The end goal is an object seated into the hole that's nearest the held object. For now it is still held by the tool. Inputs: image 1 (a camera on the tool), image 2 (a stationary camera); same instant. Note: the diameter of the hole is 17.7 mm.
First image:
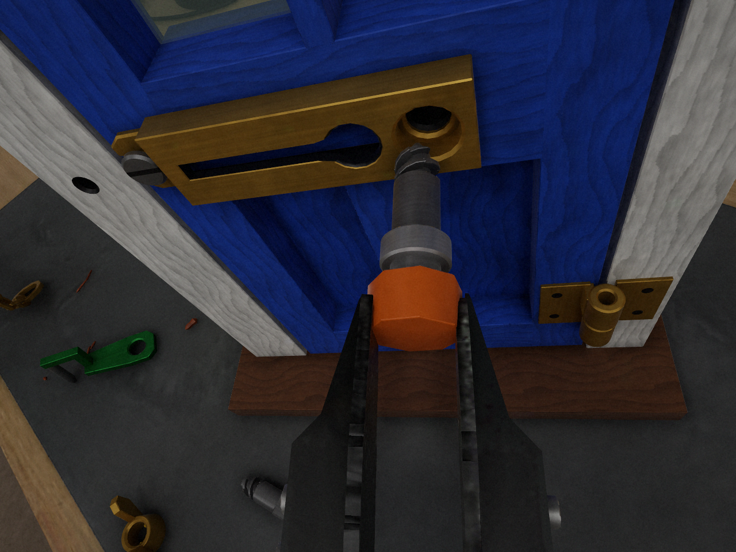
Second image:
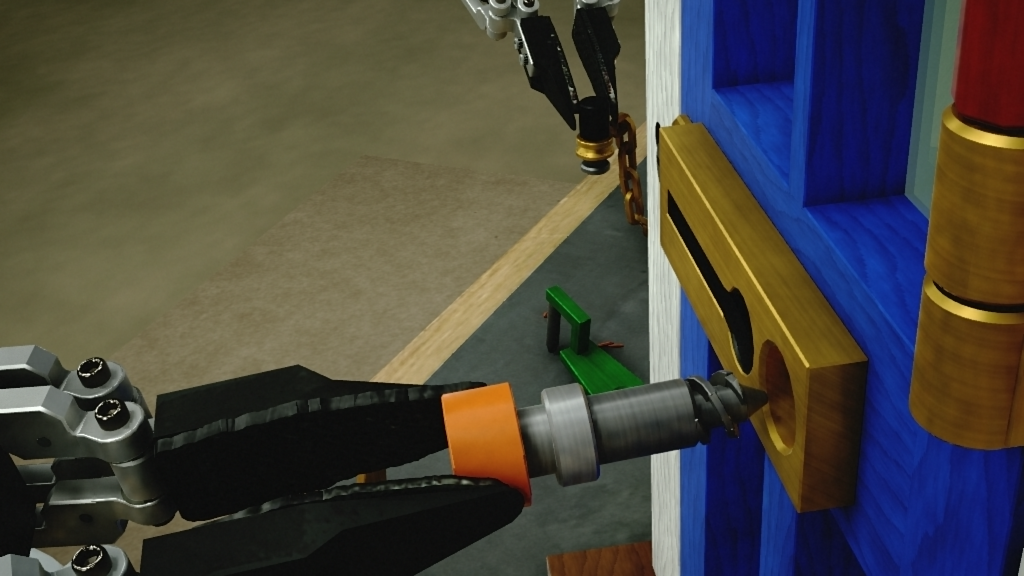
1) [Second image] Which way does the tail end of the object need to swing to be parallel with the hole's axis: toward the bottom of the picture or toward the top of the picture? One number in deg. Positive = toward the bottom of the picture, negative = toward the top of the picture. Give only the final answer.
-3

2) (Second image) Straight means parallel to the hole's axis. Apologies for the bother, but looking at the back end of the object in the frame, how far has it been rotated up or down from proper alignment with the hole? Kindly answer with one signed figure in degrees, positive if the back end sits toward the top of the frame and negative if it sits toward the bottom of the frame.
-3°

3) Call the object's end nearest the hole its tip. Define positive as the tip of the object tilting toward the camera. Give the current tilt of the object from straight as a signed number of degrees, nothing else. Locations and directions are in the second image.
2

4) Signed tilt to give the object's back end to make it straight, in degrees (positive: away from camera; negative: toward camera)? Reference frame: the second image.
-2°

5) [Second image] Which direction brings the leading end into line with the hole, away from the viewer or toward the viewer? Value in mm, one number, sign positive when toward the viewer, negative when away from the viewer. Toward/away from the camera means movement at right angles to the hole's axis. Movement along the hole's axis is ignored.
3.9
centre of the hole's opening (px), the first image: (428, 134)
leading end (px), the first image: (417, 144)
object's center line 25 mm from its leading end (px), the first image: (416, 221)
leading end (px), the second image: (766, 396)
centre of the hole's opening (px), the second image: (778, 396)
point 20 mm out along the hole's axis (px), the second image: (663, 413)
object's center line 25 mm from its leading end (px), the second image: (625, 424)
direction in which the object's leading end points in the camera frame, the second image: [0.98, -0.18, 0.05]
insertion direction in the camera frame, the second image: [0.99, -0.13, 0.08]
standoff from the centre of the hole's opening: 0.9 mm
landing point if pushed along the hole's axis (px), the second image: (771, 396)
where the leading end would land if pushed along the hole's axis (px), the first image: (417, 142)

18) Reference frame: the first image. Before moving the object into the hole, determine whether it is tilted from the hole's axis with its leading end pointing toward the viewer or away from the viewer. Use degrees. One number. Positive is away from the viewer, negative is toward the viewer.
-4

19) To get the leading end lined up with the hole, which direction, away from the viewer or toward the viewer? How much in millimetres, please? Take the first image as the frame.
2.7 mm toward
